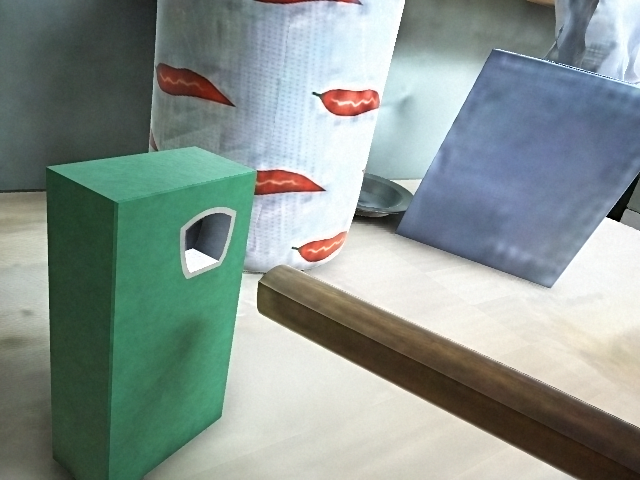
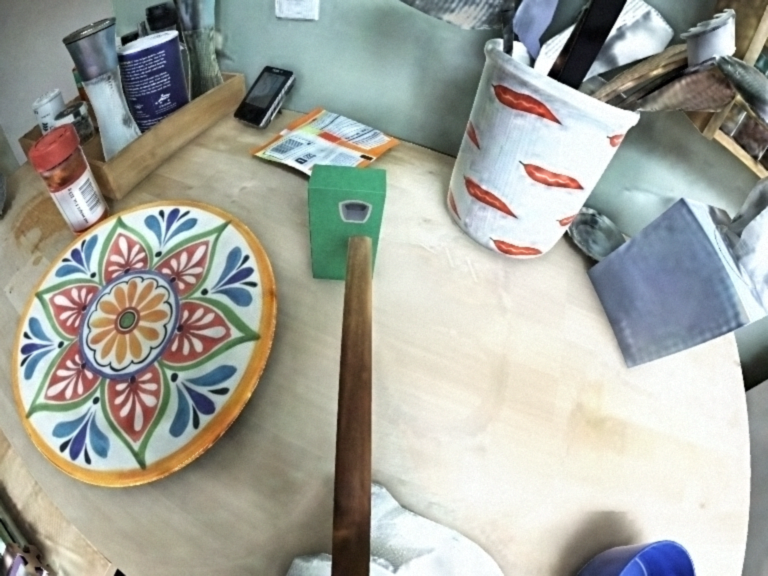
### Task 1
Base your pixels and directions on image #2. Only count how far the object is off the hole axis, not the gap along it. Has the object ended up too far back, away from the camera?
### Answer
Yes

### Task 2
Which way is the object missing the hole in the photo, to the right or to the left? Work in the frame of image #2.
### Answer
It's missing it to the right.

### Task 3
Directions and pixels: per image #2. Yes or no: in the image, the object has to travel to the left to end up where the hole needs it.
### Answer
Yes

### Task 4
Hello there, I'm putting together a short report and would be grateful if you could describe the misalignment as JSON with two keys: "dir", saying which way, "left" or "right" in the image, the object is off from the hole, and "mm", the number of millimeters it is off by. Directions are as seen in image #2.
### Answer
{"dir": "right", "mm": 5}
